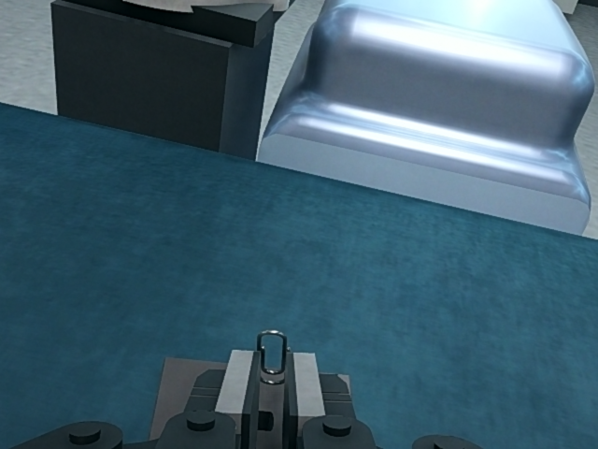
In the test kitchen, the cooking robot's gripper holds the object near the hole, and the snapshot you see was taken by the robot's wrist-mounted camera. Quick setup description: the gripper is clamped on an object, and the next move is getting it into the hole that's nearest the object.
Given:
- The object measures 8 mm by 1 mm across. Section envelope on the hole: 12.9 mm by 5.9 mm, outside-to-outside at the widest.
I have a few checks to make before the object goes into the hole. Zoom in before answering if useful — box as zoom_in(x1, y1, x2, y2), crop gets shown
zoom_in(180, 260, 360, 440)
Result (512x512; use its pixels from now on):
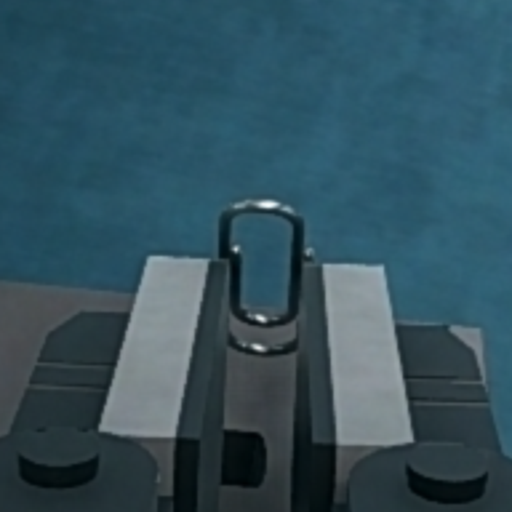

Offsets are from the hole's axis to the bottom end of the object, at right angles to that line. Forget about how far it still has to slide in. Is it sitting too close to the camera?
No

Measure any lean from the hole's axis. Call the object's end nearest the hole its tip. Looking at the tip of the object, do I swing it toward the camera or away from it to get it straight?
Toward

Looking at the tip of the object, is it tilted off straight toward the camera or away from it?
Away

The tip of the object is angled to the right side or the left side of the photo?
It is angled to the right side.

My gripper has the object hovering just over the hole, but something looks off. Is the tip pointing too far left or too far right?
Too far right.

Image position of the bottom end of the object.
(262,352)

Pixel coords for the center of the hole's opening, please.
(194,454)

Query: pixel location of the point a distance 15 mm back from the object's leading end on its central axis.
(264,279)

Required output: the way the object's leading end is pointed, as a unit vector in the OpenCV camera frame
[-0.04, 0.61, 0.79]

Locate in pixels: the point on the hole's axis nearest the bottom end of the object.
(198,430)

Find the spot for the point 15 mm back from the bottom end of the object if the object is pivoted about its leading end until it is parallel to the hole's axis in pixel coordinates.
(286,239)

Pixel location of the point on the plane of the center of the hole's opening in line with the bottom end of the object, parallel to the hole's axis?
(257,375)

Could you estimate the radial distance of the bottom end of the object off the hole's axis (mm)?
10.8
